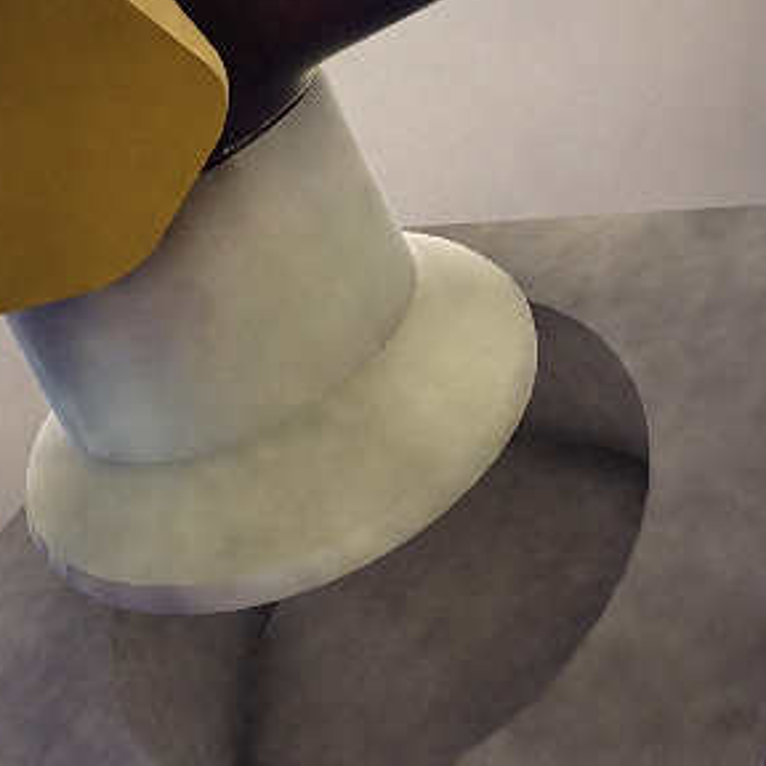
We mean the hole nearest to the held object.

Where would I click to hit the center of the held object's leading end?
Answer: (265, 397)

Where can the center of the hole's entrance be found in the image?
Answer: (341, 499)

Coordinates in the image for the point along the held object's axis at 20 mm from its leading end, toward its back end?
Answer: (173, 218)

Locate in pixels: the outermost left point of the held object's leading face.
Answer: (35, 533)

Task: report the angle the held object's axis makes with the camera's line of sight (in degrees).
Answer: 57 degrees

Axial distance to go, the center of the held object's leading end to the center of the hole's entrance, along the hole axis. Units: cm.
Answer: 0.64 cm

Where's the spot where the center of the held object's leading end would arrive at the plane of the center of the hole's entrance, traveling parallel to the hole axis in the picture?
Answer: (304, 444)

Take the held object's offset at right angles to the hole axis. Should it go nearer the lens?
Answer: Yes

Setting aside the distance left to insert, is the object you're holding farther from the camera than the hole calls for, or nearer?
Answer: Farther

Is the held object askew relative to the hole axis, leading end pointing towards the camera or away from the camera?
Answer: away

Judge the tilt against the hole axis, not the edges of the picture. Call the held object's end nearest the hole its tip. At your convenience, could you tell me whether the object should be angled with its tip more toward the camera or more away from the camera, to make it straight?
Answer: Toward
